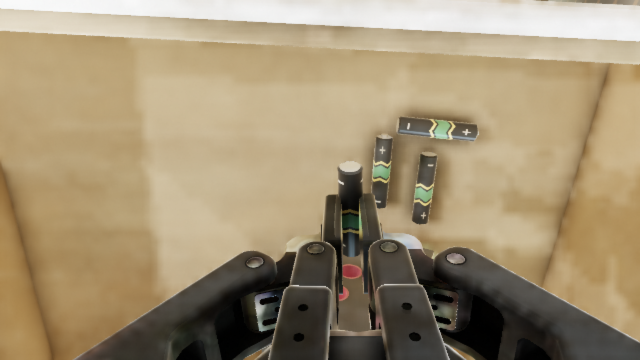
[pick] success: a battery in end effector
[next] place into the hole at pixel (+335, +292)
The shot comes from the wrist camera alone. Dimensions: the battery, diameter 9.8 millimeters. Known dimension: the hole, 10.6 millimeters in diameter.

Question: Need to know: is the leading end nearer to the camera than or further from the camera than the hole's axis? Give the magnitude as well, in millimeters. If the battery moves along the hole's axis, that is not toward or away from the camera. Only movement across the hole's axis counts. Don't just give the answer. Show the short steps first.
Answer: Leading end at x=351, y=252, hole at x=335, y=292
Gap along the axis ≈ 26.0 mm
Pushed straight in, it lands at x=347, y=301
Its miss has a component of 7.5 px nearer to the camera
Scale that way ≈ 1.37 px/mm
Offset = 7.5 / 1.37 = 5.5 mm
Answer: nearer, 5.5 mm
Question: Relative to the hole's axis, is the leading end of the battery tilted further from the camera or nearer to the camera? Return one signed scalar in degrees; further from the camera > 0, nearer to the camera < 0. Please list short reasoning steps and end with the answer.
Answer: If it were straight, the battery would be seen about 58° from end-on
It's seen about 47° from end-on
Its back end leans 58 - 47 = 11° nearer to the camera, so its leading end points further from the camera
Answer: +11
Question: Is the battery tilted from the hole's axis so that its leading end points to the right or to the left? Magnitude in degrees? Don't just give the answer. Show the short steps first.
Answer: Leading end at x=351, y=252
30 mm back along its center line: x=350, y=195
If it were straight, that would be at x=356, y=189
The difference has a component of 5.8 px to the left
At about 2.5 px/mm, that's 5.8 / 2.5 = 2.3 mm
Its back end leans asin(2.3 / 30) = 4° that way, so its leading end points to the right
Answer: right, 4 deg
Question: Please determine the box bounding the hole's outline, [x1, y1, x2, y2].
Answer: [324, 285, 346, 299]
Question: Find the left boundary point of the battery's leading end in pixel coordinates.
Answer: x=341, y=252
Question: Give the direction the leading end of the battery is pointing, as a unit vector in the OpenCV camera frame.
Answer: [0.05, 0.84, 0.54]
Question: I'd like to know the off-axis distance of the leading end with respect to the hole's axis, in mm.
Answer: 7.9 mm
